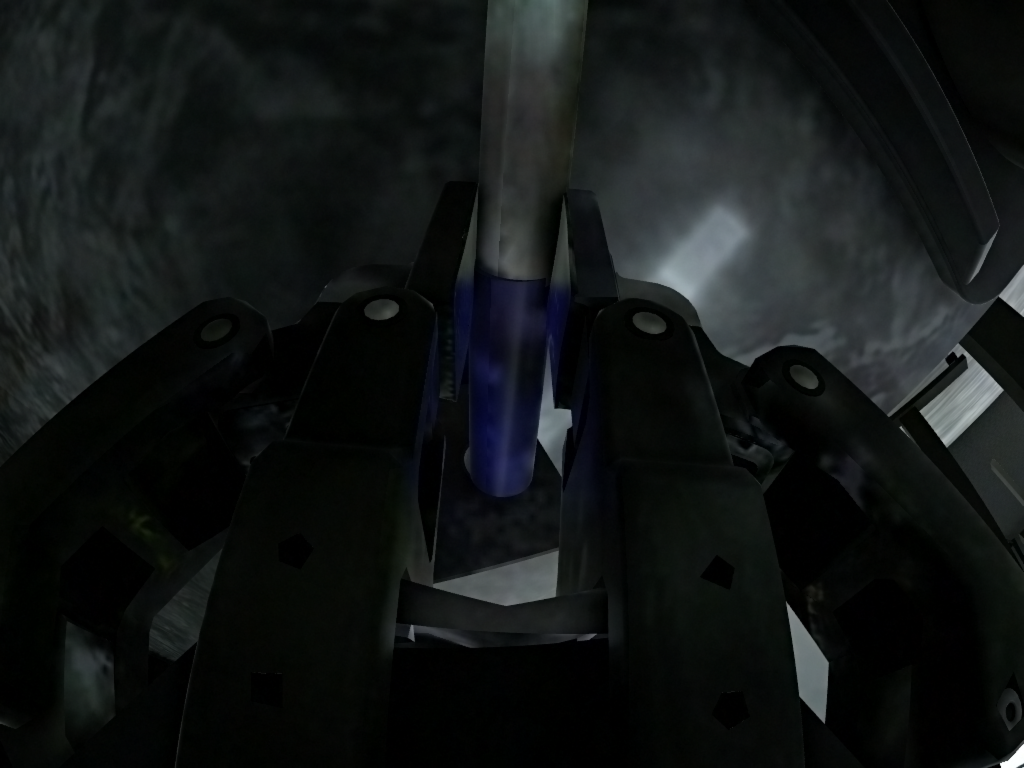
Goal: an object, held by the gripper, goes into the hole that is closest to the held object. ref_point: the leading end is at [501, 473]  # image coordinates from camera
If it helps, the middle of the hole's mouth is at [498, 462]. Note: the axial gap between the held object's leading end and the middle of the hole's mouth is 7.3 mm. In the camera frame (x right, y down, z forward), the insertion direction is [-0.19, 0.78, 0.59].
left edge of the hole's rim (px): [464, 453]
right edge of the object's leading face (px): [533, 478]
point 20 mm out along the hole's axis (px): [510, 414]
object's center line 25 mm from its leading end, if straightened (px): [519, 406]
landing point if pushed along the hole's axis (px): [496, 489]

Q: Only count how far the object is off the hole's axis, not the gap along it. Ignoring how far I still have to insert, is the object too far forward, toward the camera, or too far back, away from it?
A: It's too far forward.

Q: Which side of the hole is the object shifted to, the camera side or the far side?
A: The camera side, 10.9 mm.

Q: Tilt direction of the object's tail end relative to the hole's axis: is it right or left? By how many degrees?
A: 9.0 degrees left

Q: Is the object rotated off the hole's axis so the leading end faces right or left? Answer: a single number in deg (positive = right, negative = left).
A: +9.0

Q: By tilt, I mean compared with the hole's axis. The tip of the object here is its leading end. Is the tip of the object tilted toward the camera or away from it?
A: away

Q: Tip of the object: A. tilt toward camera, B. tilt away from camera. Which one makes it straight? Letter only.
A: A
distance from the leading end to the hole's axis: 11.1 mm
